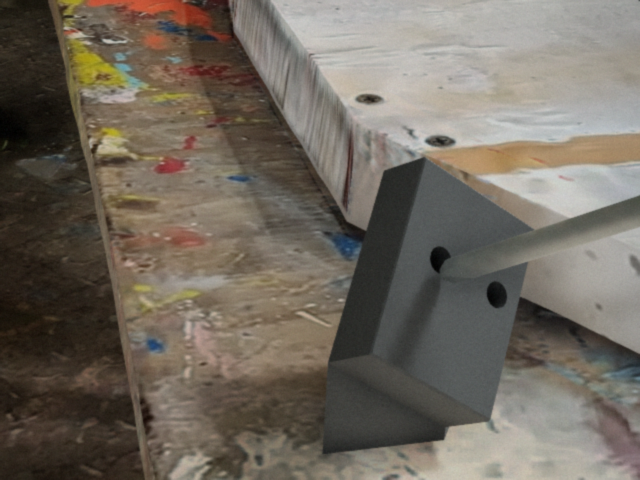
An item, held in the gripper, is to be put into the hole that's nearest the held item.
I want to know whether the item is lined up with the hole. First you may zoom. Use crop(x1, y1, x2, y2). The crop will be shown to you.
crop(400, 220, 560, 380)
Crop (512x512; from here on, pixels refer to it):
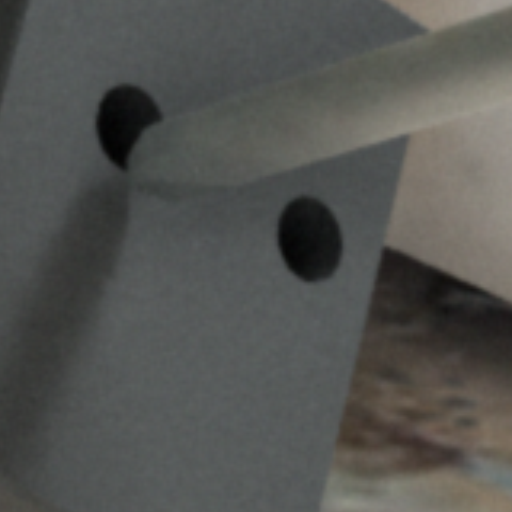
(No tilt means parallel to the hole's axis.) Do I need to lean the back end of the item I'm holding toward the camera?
No.
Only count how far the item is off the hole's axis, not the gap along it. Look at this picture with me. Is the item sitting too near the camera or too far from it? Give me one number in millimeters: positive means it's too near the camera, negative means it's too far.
+2.2 mm
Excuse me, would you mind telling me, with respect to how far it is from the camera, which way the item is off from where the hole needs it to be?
Too near the camera
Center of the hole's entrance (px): (130, 128)
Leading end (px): (134, 173)
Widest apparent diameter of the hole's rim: 90 px
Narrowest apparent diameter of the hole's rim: 66 px
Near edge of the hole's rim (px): (97, 136)
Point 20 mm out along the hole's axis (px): (320, 79)
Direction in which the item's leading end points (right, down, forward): [-0.54, 0.21, 0.82]
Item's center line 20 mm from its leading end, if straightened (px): (325, 126)
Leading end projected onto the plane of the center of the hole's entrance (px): (120, 176)
